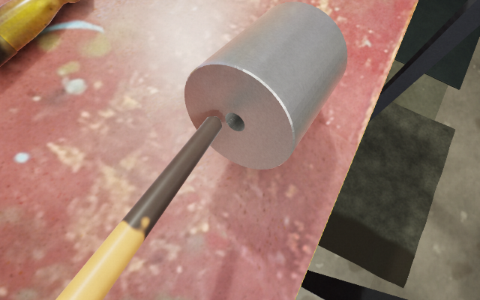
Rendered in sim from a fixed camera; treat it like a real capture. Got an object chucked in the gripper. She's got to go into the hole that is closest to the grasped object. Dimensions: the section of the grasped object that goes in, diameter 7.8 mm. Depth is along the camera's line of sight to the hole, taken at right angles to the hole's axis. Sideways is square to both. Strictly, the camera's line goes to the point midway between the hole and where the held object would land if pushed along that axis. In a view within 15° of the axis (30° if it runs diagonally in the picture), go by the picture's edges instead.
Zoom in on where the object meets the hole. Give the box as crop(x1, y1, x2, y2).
crop(140, 70, 280, 210)
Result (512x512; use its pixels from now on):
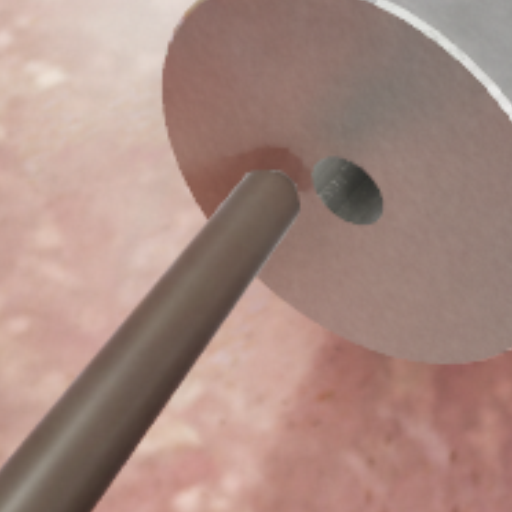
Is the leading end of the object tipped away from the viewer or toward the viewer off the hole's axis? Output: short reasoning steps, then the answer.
Leading end at x=279, y=185
30 mm back along its center line: x=121, y=390
If it were straight, that would be at x=88, y=379
The difference has a component of 11.4 px toward the viewer
At about 4.76 px/mm, that's 11.4 / 4.76 = 2.4 mm
Its tail end leans asin(2.4 / 30) = 5° that way, so its leading end points away from the viewer
So: Away
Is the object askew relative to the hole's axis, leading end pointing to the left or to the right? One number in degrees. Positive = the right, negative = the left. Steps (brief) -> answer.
Leading end at x=279, y=185
30 mm back along its center line: x=121, y=390
If it were straight, that would be at x=88, y=379
The difference has a component of 31.3 px to the right
At about 11.49 px/mm, that's 31.3 / 11.49 = 2.7 mm
Its tail end leans asin(2.7 / 30) = 5° that way, so its leading end points to the left
So: -5
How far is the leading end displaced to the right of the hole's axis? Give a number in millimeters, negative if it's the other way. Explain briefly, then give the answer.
Leading end at x=279, y=185, hole at x=347, y=191
Gap along the axis ≈ 4.4 mm
Pushed straight in, it lands at x=302, y=161
Its miss has a component of 52.7 px to the left
Scale that way ≈ 9.55 px/mm
Offset = 52.7 / 9.55 = 5.5 mm
So: -5.5
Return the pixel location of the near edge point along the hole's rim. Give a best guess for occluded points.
x=366, y=172
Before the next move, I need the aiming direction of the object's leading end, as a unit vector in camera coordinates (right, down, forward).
[0.41, -0.65, 0.64]
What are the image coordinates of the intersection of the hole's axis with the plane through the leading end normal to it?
x=324, y=216
